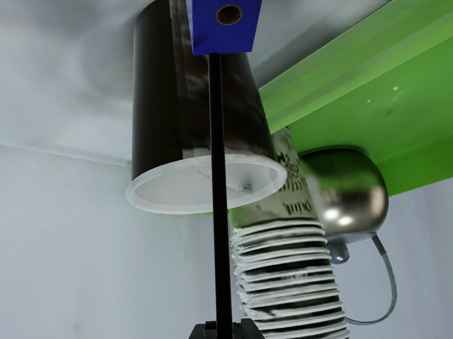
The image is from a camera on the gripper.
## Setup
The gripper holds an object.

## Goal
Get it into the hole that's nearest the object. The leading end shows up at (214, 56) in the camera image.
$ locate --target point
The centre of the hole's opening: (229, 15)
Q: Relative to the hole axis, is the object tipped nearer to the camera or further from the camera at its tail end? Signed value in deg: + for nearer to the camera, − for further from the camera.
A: -2

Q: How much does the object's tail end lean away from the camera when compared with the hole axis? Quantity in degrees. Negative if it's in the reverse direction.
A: 2

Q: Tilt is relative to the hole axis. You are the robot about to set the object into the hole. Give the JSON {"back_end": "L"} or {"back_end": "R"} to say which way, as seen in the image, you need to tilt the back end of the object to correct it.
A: {"back_end": "R"}

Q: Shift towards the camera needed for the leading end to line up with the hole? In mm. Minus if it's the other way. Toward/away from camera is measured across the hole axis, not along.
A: 5.9

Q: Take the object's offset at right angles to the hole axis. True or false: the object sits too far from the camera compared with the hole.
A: True

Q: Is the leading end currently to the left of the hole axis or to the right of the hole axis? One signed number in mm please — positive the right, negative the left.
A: -7.2

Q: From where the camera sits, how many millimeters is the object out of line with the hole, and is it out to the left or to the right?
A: 7.2 mm, to the left
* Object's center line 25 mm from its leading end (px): (216, 123)
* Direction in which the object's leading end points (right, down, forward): [-0.04, -0.95, 0.32]
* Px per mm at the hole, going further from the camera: 2.3
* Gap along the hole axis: 10.5 mm
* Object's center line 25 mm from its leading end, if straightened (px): (224, 121)
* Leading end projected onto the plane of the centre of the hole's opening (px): (210, 31)
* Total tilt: 6 degrees
